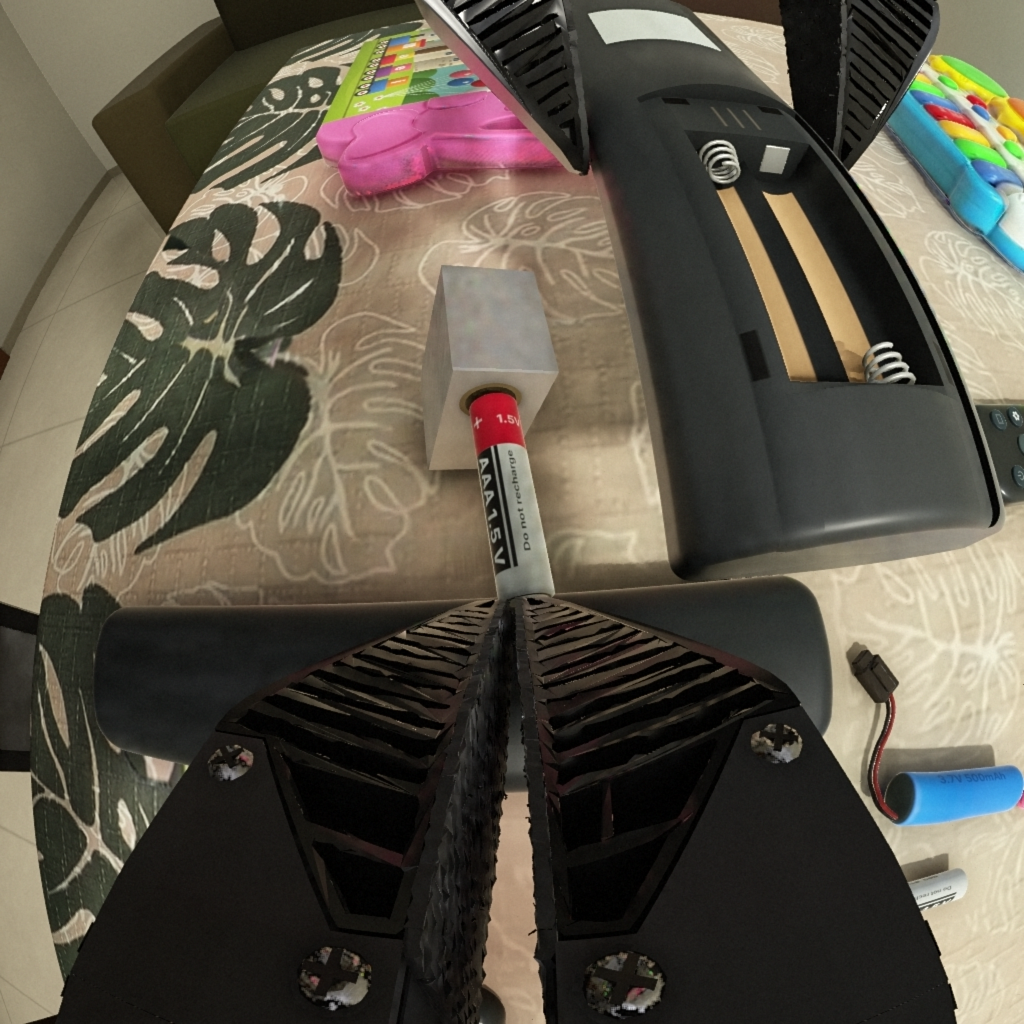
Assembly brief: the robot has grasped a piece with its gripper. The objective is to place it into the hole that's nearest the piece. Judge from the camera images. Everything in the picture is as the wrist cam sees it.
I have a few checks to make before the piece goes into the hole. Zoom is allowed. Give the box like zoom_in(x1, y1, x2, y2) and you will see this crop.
zoom_in(330, 350, 580, 600)
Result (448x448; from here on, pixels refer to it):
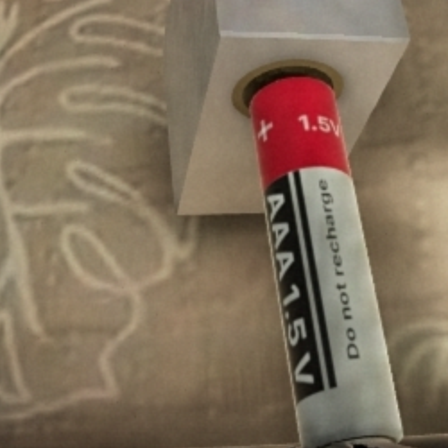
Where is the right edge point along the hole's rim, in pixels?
(333, 85)
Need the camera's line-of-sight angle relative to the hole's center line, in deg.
57°
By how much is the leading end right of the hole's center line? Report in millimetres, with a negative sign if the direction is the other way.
0
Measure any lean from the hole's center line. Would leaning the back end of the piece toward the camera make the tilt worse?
Yes
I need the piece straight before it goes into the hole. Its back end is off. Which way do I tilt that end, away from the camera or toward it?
Away from the camera.
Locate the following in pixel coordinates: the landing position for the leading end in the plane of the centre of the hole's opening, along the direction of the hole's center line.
(288, 81)
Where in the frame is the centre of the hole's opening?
(287, 92)
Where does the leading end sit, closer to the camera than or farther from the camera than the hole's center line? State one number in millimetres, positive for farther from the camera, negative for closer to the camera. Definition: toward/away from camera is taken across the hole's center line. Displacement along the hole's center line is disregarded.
-2
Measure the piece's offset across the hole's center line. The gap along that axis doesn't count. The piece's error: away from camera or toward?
Toward the camera.
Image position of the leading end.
(290, 93)
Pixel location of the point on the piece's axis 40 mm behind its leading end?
(346, 409)
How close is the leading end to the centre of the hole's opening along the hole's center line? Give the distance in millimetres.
2 mm
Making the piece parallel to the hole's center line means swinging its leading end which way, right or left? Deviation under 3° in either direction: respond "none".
none
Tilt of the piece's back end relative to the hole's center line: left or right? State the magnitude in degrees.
right, 1°
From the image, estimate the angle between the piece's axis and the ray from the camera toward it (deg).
53°
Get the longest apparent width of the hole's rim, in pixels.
91 px
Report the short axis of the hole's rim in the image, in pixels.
50 px
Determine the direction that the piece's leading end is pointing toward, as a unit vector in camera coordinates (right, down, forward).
[-0.16, -0.90, 0.41]
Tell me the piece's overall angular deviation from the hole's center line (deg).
4°
